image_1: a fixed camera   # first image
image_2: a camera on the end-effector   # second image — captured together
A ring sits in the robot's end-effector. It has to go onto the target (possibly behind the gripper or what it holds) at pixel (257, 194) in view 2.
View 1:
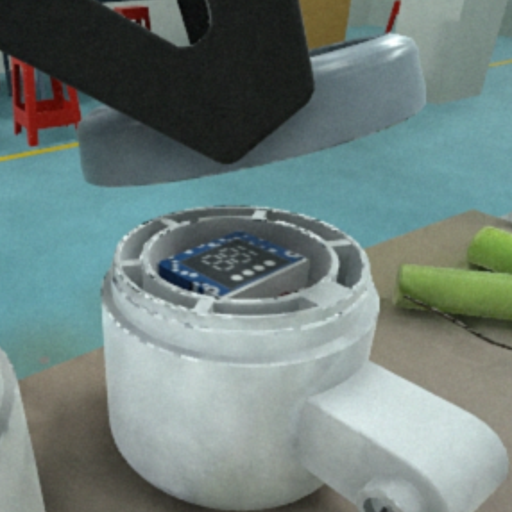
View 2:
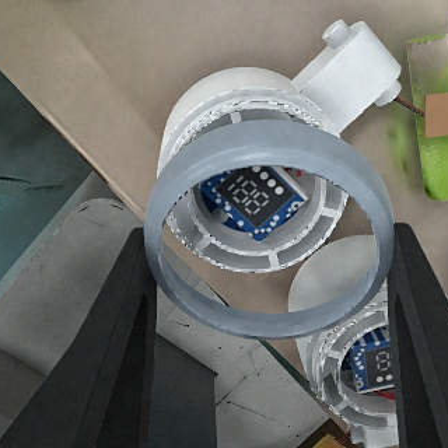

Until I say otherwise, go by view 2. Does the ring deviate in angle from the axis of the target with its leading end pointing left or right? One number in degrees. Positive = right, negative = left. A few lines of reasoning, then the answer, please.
Leading end at [268, 229]
10 mm back along its center line: [267, 255]
If it were straight, that would be at [274, 247]
The difference has a component of 8.4 px left
At about 4.34 px/mm, that's 8.4 / 4.34 = 1.9 mm
Its tail end leans asin(1.9 / 10) = 11° that way, so its leading end points right
Final answer: 11
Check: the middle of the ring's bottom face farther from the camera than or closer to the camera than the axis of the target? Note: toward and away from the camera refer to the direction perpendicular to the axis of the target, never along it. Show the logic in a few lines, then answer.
View 2: leading end at [268, 229], target at [257, 194]
View 1: leading end at [241, 139], target at [236, 250]
Let g be the gap along the axis, d the offset away from view 2's camera, and s the offset to the right in view 2
s ≈ 0.3 mm
In view 2 it looks 9.2 mm out along the axis: 0.37 g + 0.93 d = 9.2
In view 1 it looks 20.5 mm out along the axis: 0.9 g - 0.15 d - 0.42 s = 20.5
Solving: g = 23.0 mm, d = 0.7 mm
Final answer: Farther
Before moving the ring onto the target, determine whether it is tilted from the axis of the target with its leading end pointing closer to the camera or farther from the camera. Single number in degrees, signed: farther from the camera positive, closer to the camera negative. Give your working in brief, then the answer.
Leading end at [268, 229]
10 mm back along its center line: [267, 255]
If it were straight, that would be at [274, 247]
The difference has a component of 6.6 px farther from the camera
At about 3.87 px/mm, that's 6.6 / 3.87 = 1.7 mm
Its tail end leans asin(1.7 / 10) = 10° that way, so its leading end points closer to the camera
Final answer: -10
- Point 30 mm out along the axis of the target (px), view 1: [247, 99]
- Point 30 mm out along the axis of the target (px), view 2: [270, 239]
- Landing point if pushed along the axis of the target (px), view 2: [259, 196]
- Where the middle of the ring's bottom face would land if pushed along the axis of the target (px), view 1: [233, 251]
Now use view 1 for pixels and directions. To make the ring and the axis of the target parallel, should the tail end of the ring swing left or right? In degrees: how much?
Right, 13 deg
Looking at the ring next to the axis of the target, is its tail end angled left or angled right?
Left
